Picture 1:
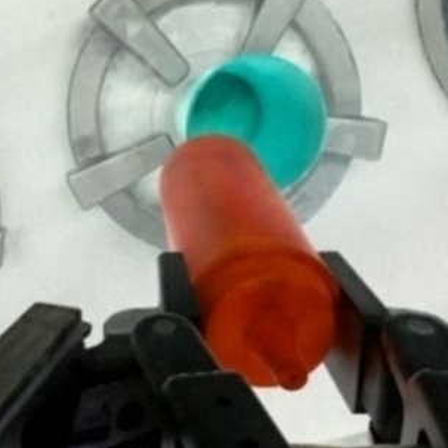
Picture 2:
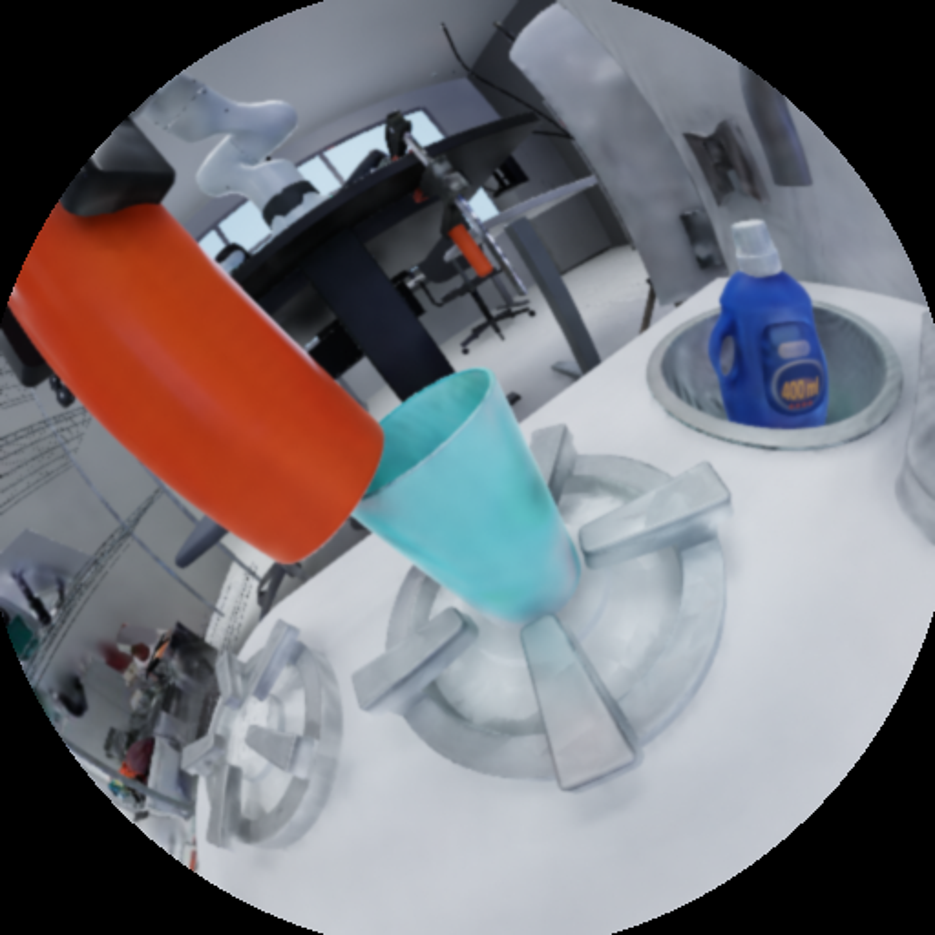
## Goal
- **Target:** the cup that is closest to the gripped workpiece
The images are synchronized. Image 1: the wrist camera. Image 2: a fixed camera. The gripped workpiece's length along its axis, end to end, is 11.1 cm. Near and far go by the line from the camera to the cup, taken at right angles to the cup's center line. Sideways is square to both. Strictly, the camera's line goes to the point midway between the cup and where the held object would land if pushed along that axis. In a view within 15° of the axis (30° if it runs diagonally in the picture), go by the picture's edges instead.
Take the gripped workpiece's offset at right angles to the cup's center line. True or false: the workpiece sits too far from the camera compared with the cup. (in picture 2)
False
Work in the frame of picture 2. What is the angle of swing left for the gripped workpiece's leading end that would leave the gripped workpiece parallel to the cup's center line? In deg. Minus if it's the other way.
6
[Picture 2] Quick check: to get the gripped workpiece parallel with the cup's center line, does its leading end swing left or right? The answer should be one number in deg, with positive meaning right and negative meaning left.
-6
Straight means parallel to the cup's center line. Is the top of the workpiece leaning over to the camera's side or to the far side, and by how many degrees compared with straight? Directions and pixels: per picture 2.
To the camera's side, 6 degrees.
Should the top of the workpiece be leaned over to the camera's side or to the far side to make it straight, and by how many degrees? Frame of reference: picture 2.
To the far side, 6 degrees.
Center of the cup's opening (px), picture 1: (256,127)
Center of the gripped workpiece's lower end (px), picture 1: (211,183)
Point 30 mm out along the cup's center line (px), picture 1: (281,136)
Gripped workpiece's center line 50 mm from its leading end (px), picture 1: (235,242)
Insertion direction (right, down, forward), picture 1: [-0.03, -0.19, 0.98]
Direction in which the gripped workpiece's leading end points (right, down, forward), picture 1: [0.02, -0.33, 0.94]
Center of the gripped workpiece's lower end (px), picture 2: (325,490)
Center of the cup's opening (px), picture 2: (406,427)
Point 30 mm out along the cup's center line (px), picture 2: (328,327)
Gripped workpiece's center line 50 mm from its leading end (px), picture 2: (147,326)
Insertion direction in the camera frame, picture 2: [0.53, 0.71, 0.47]
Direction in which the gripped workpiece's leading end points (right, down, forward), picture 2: [0.55, 0.60, 0.58]
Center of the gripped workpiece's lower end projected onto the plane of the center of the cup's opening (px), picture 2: (338,503)
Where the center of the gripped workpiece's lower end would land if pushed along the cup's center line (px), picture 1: (209,181)
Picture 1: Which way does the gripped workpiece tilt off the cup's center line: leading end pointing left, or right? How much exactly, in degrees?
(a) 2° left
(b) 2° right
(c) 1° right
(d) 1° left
b
